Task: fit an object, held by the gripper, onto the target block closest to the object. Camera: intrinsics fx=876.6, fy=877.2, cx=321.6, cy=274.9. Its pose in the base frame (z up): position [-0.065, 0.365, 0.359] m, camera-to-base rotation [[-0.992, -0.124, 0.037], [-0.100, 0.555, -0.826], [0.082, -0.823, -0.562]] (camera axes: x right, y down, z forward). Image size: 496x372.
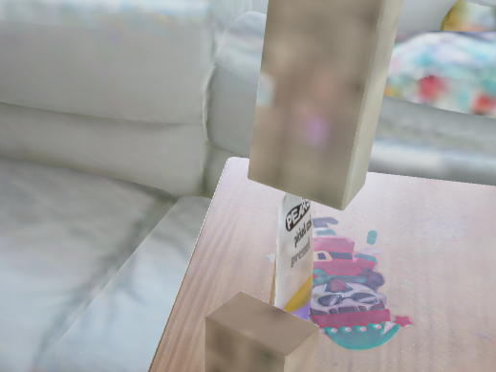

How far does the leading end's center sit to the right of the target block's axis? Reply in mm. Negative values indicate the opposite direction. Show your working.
Leading end at (306, 182), target block at (262, 321)
Gap along the axis ≈ 32.6 mm
Pushed straight on, it lands at (297, 293)
Its miss has a component of 32.7 px to the right
Scale that way ≈ 3.94 px/mm
Offset = 32.7 / 3.94 = 8.3 mm
Answer: 8.3
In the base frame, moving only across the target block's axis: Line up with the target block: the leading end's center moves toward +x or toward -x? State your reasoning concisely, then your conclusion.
Move to the right ≈ -8.3 mm, along [-1.00, -0.10, 0.00]
Move away from the viewer ≈ -12.7 mm, along [0.10, -1.00, 0.00]
x: -8.3 × -1.0 + -12.7 × 0.1 = 7.0 mm
Answer: +x
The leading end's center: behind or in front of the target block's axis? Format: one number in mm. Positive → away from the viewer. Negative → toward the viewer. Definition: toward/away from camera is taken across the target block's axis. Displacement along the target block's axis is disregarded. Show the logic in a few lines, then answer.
Leading end at (306, 182), target block at (262, 321)
Gap along the axis ≈ 32.6 mm
Pushed straight on, it lands at (297, 293)
Its miss has a component of 29.8 px away from the viewer
Scale that way ≈ 2.35 px/mm
Offset = 29.8 / 2.35 = 12.7 mm
Answer: 12.7
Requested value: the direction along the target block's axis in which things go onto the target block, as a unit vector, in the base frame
[0.00, 0.00, -1.00]
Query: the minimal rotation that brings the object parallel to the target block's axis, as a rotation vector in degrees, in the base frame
[1, 4, 0]
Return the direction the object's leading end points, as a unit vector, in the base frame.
[0.07, -0.01, -1.00]
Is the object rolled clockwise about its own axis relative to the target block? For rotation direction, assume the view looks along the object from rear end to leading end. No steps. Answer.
No
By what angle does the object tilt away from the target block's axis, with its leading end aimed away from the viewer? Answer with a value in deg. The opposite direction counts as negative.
1
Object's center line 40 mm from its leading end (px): (331, 20)
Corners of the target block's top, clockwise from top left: (203, 316), (240, 288), (321, 325), (287, 356)
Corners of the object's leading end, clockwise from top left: (246, 179), (272, 155), (365, 185), (343, 212)
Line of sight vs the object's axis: 61°
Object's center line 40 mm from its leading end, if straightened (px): (319, 17)
